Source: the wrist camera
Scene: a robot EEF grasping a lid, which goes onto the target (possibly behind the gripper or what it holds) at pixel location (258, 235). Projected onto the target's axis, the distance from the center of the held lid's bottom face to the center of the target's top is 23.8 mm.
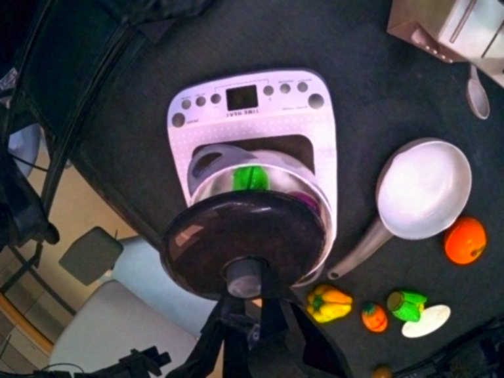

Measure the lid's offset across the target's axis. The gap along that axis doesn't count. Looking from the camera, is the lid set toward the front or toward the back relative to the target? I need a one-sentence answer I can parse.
It is set toward the back.
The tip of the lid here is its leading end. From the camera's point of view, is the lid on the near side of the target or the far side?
The far side.
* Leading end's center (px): (244, 255)
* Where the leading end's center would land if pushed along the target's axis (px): (250, 235)
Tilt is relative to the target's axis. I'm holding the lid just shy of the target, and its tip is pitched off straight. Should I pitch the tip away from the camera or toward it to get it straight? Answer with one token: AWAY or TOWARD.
AWAY
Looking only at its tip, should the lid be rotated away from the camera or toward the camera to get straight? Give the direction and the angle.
Away from the camera, 7°
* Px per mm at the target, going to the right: 1.3
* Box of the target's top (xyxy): [186, 163, 334, 286]
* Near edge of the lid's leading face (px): (265, 188)
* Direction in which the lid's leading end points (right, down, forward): [-0.15, -0.58, 0.80]
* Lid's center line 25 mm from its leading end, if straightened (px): (237, 281)
